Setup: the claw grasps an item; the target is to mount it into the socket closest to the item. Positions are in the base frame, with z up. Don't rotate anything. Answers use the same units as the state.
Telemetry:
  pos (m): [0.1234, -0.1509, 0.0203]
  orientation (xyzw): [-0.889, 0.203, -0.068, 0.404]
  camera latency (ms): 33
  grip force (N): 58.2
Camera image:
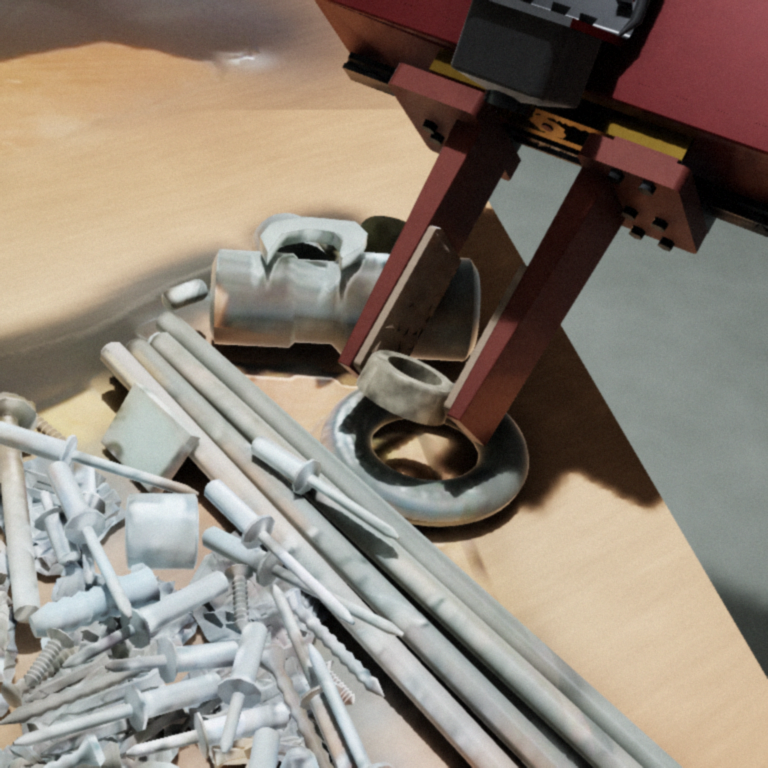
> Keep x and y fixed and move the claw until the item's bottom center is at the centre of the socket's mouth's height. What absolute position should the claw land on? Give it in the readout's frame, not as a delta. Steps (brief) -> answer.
Now at [0.1234, -0.1509, 0.0203]
Move by [0.0000, 0.0000, -0.0134]
x: 0.1234 + 0.0000 = 0.1234
y: -0.1509 + 0.0000 = -0.1509
z: 0.0203 - 0.0134 = 0.0069
Answer: [0.1234, -0.1509, 0.0069]
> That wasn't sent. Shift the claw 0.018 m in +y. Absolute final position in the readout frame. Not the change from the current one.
[0.1234, -0.1329, 0.0203]
